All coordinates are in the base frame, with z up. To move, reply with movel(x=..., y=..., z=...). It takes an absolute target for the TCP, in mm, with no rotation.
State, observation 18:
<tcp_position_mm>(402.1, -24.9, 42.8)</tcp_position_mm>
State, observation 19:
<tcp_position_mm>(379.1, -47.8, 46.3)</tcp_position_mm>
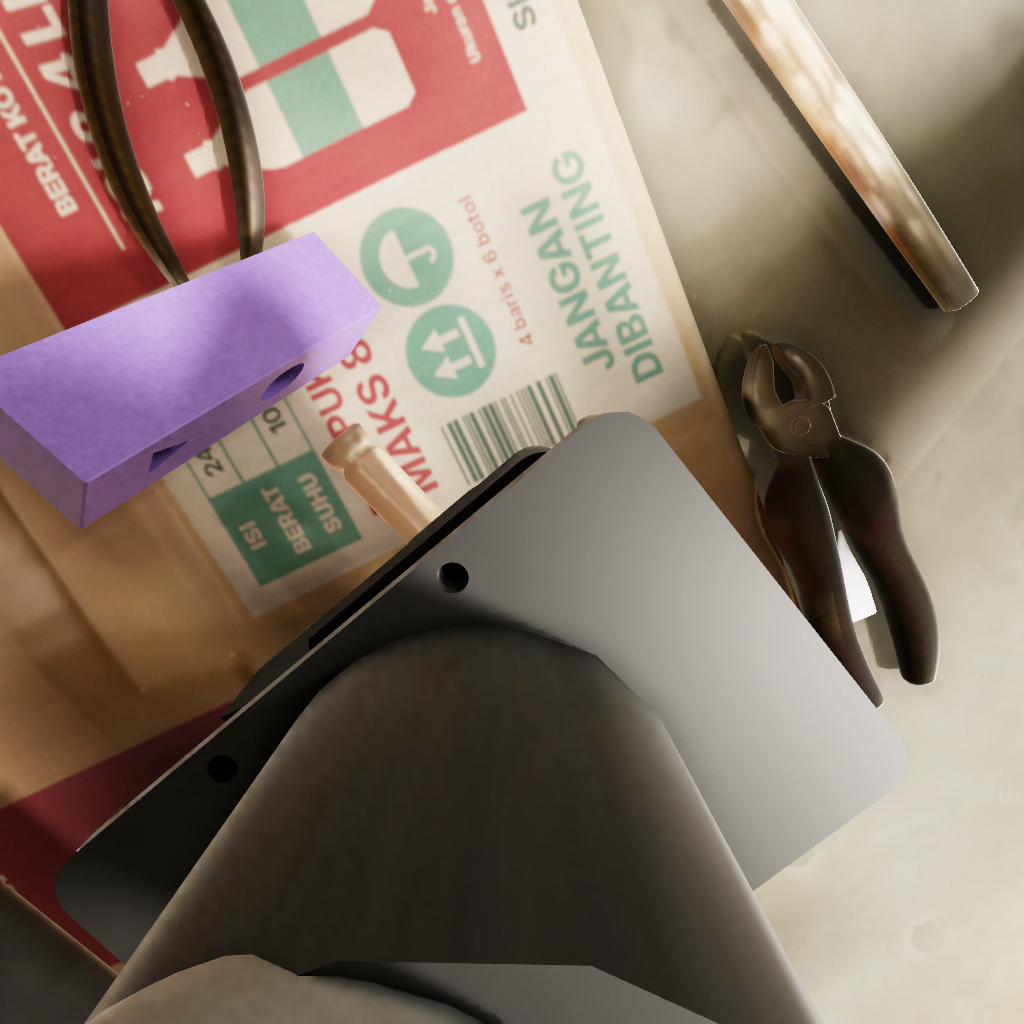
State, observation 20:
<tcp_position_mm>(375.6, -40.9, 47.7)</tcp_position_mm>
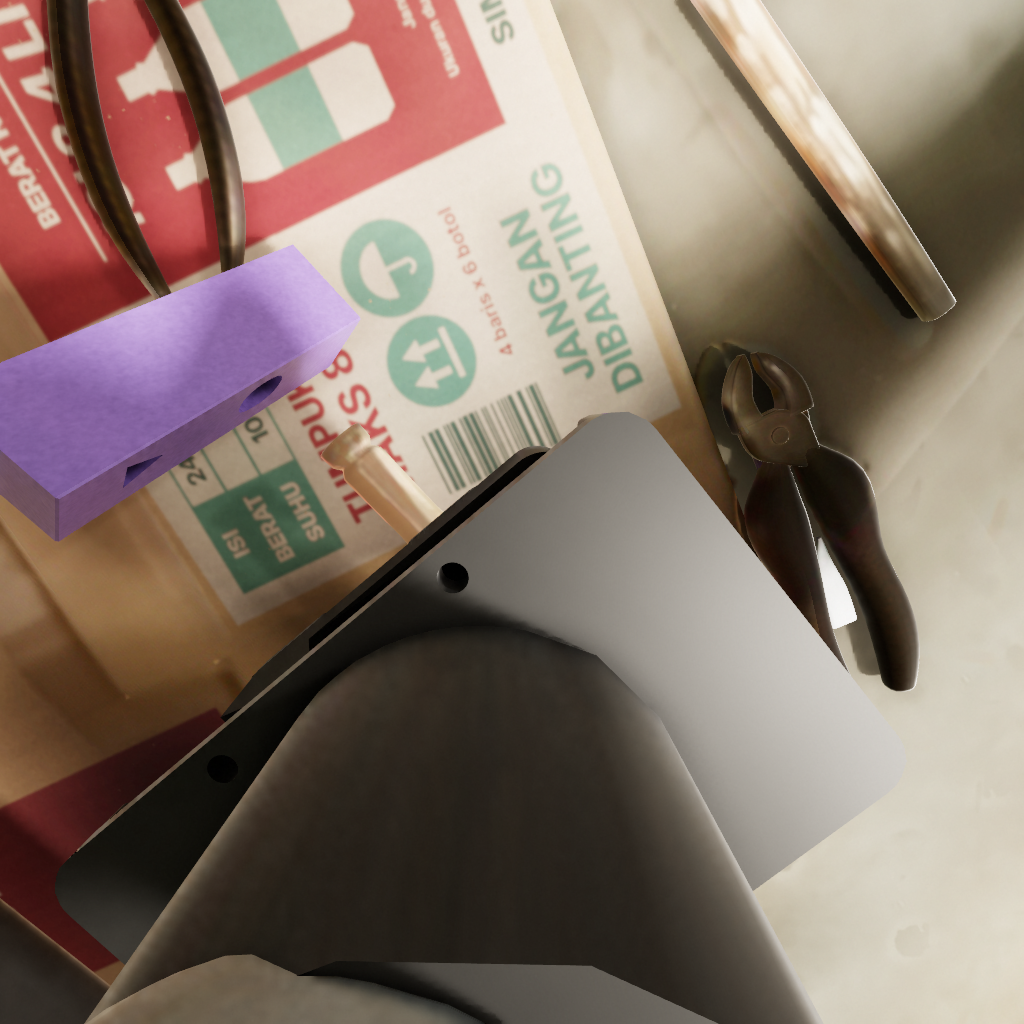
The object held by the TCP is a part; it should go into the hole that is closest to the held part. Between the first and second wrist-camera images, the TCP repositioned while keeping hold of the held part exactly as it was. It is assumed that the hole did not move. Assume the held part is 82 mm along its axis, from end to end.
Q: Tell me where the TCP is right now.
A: (375.6, -40.9, 47.7)
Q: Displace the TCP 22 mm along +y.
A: movel(x=375.6, y=-18.9, z=47.7)
